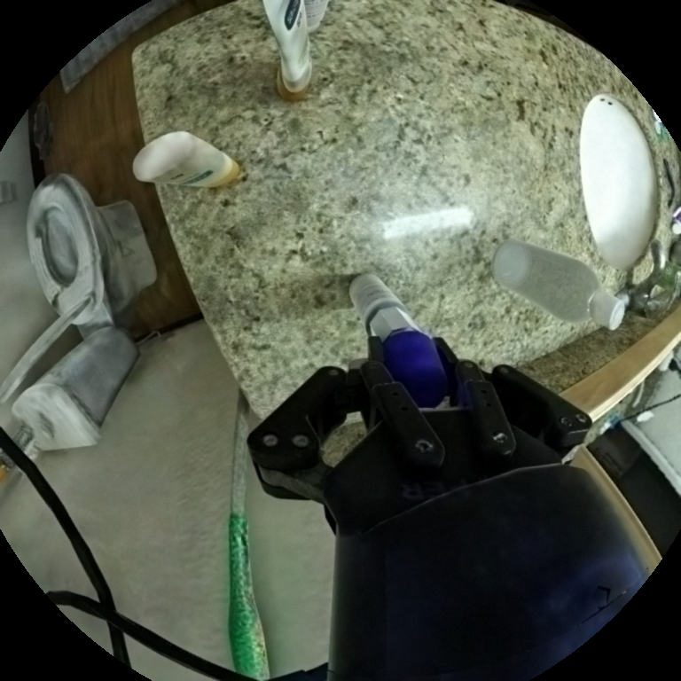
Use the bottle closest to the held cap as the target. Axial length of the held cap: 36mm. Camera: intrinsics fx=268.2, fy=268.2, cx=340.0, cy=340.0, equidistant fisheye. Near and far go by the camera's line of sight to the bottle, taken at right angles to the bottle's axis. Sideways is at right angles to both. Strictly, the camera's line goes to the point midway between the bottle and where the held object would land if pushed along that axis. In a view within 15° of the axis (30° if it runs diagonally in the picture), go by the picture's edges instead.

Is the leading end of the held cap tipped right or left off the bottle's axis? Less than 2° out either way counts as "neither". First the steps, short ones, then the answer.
Leading end at (407, 355)
30 mm back along its center line: (415, 390)
If it were straight, that would be at (425, 385)
The difference has a component of 11.3 px left
At about 1.91 px/mm, that's 11.3 / 1.91 = 5.9 mm
Its tail end leans asin(5.9 / 30) = 11° that way, so its leading end points right
=> Right
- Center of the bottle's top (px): (403, 347)
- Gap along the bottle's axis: 7.3 mm
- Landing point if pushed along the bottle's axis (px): (403, 349)
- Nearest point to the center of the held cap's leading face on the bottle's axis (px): (407, 353)
